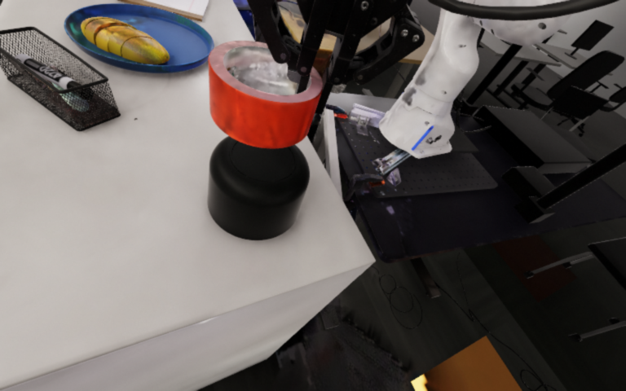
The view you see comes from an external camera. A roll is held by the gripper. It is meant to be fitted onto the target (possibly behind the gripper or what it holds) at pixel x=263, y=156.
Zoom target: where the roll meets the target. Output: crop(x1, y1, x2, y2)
crop(150, 30, 360, 240)
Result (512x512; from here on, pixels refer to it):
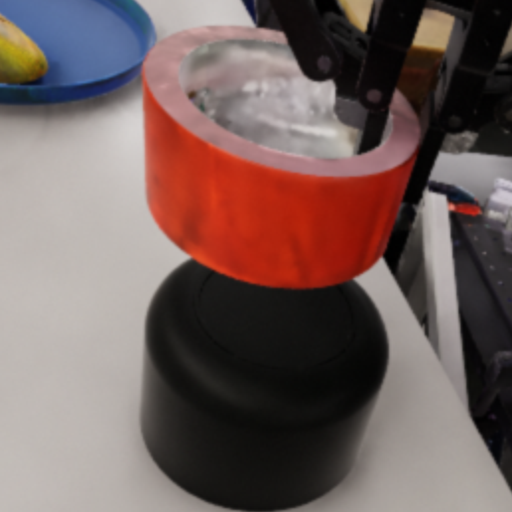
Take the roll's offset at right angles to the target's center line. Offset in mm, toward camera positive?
-5.3 mm
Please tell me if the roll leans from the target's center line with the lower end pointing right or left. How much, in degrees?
0°
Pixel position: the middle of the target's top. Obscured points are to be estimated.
(276, 306)
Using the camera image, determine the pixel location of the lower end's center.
(273, 208)
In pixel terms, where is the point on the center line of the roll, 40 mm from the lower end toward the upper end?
(286, 117)
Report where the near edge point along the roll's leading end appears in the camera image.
(257, 286)
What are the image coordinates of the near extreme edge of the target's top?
(266, 371)
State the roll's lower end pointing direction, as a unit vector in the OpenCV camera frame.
[-0.27, 0.61, 0.74]
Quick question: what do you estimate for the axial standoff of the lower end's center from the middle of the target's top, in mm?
50.0 mm
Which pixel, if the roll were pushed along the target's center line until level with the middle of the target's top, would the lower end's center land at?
(259, 295)
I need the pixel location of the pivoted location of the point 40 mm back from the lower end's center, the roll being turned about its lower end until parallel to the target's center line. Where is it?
(287, 117)
